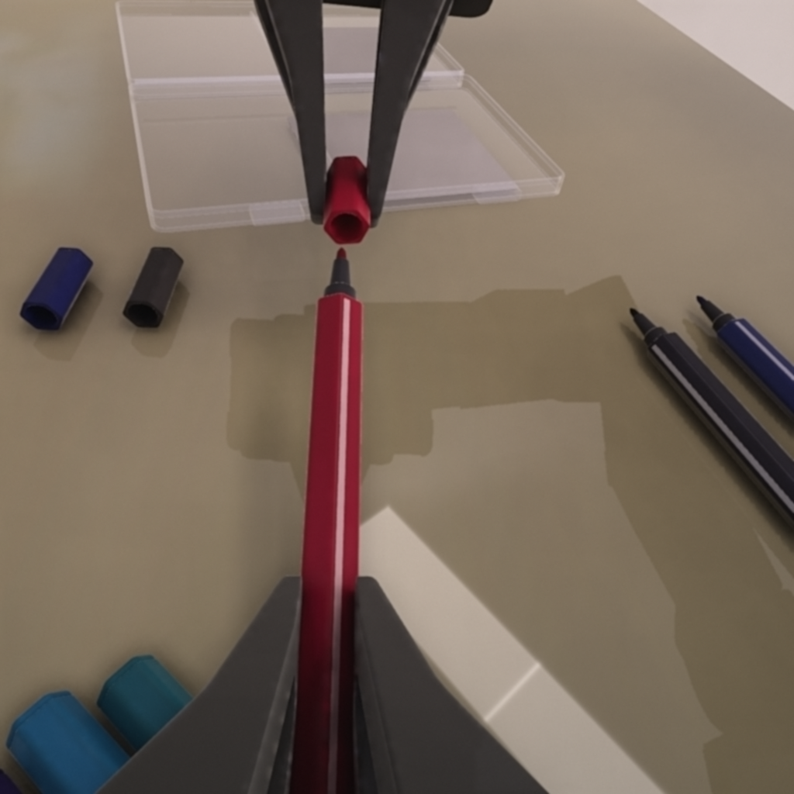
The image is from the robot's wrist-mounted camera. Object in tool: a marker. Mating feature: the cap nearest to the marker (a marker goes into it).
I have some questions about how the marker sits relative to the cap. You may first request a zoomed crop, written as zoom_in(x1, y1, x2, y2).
zoom_in(210, 140, 430, 360)
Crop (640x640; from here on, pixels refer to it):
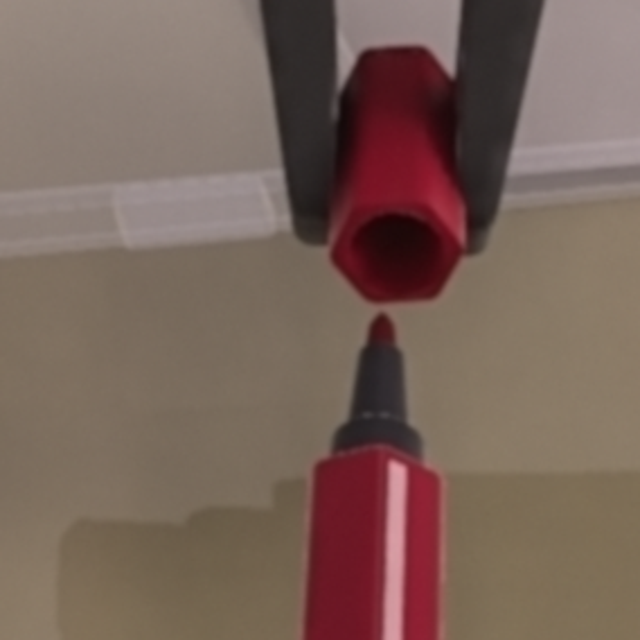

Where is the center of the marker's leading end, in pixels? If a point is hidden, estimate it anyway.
(382, 312)

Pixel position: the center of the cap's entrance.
(396, 255)

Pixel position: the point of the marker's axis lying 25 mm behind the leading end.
(373, 570)

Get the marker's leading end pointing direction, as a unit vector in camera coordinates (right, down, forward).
[-0.02, -0.87, 0.49]

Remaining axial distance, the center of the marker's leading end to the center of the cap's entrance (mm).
11.6 mm

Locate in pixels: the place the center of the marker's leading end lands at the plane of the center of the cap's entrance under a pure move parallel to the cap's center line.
(384, 228)

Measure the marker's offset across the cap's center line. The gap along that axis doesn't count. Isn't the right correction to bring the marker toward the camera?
No

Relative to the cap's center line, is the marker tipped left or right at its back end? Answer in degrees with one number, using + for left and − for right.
0.6

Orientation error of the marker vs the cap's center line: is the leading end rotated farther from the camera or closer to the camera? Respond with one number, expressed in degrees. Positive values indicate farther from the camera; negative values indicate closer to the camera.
-11.1

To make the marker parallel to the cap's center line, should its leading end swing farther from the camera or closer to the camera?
Farther

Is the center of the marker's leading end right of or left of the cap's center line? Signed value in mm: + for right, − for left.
-1.1
